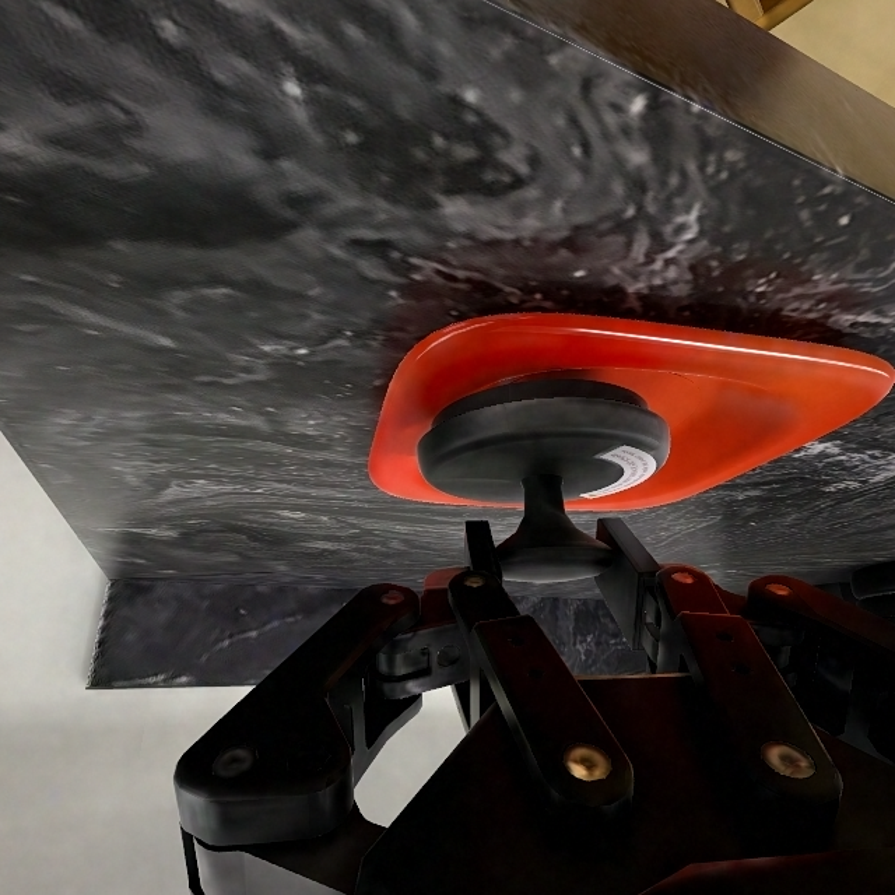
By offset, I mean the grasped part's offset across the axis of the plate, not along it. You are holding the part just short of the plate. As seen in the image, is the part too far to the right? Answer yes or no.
No

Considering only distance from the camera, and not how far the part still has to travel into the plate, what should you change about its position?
Move it farther from the camera

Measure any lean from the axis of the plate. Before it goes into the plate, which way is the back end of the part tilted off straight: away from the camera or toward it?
The back end is tilted 2° away from the camera.

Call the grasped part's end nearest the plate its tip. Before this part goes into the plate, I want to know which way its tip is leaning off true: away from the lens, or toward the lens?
Toward the lens
